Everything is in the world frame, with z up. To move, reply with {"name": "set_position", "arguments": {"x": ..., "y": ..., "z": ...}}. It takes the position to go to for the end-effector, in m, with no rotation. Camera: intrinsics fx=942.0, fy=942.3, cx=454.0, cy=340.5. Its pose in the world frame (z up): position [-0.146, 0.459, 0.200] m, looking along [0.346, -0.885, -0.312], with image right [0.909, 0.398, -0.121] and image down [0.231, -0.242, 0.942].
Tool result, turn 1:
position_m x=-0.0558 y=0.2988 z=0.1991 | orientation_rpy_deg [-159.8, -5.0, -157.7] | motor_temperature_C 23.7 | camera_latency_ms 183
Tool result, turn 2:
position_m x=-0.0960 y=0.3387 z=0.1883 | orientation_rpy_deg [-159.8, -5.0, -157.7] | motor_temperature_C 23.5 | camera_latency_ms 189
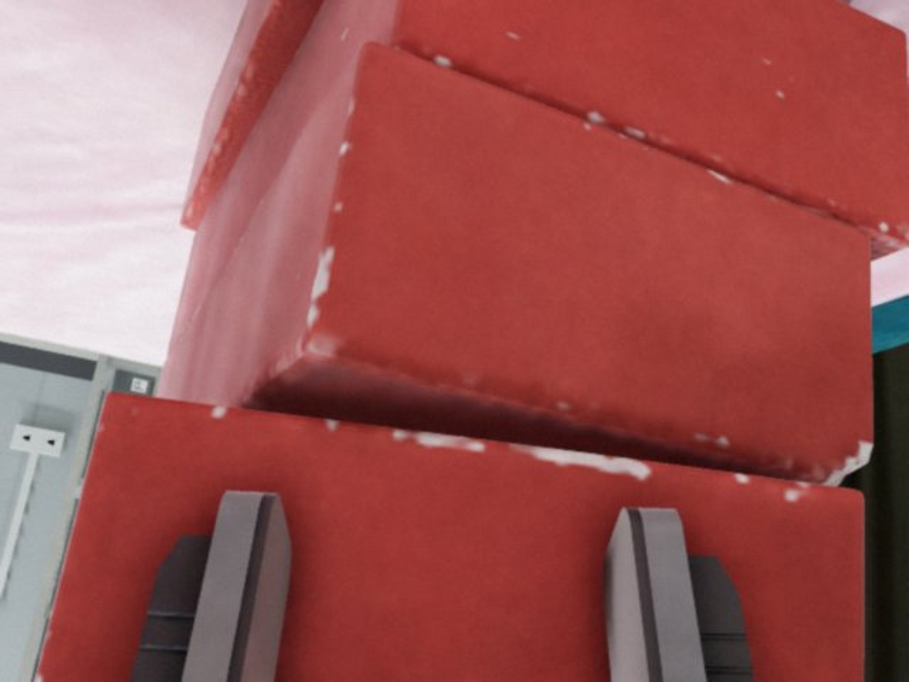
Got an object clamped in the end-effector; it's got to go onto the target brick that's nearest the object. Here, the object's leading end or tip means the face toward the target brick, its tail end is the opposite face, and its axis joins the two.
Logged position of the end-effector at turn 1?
x=-0.0558 y=0.2988 z=0.1991
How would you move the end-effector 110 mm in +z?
{"name": "set_position", "arguments": {"x": -0.0960, "y": 0.3387, "z": 0.2983}}
